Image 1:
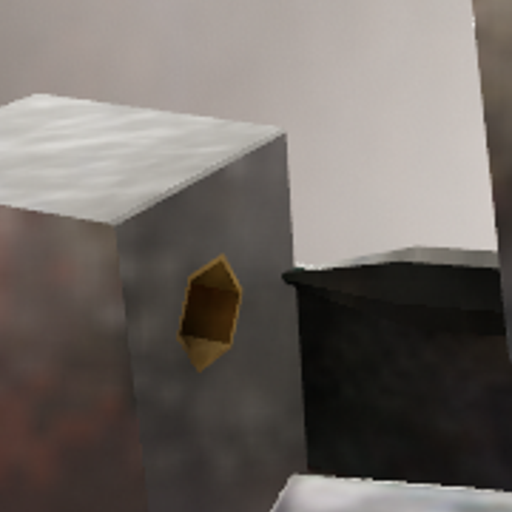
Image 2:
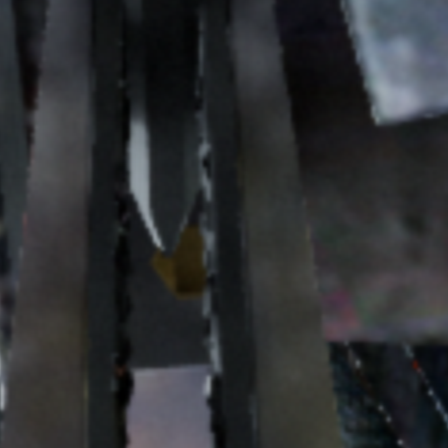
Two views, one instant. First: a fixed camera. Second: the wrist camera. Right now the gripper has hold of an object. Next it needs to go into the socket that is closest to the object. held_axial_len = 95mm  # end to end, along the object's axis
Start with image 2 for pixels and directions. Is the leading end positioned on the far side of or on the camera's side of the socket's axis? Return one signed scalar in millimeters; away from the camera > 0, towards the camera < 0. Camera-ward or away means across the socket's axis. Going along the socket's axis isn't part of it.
-4
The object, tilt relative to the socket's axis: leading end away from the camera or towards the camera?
away
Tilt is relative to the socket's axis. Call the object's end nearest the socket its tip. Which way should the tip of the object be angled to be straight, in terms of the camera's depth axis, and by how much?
Toward the camera, 5°
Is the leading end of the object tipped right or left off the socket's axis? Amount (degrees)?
0°
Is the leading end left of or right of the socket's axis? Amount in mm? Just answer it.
left, 4 mm
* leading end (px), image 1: (283, 276)
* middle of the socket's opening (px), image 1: (210, 313)
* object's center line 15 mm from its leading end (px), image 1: (422, 287)
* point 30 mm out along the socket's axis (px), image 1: (494, 368)
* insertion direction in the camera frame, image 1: [-0.94, -0.15, 0.32]
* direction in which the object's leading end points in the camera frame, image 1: [-0.94, -0.06, 0.34]
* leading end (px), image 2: (167, 254)
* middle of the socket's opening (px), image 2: (197, 259)
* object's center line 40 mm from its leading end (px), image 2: (162, 41)
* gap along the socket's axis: 6 mm
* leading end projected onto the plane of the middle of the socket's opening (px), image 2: (168, 286)
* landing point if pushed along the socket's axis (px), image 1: (229, 266)
